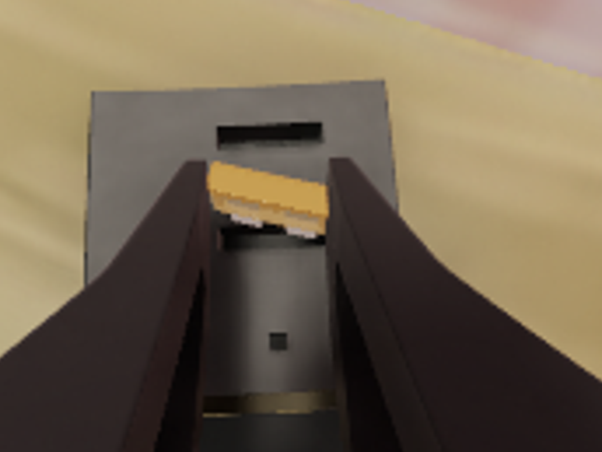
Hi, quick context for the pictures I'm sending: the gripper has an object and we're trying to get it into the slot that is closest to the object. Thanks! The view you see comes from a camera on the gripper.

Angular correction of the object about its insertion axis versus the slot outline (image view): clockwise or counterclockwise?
counterclockwise
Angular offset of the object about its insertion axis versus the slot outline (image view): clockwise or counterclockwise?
clockwise
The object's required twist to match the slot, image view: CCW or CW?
CCW
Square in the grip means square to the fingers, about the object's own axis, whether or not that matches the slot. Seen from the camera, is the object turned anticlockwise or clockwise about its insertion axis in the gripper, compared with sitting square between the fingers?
Clockwise
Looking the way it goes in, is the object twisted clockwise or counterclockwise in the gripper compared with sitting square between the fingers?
It's twisted clockwise in the gripper.
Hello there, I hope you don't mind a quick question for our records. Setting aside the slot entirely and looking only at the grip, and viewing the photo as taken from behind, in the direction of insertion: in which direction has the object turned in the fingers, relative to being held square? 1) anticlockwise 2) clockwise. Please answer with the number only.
2
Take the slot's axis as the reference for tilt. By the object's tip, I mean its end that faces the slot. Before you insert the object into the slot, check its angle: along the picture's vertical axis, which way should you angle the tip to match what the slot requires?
Up
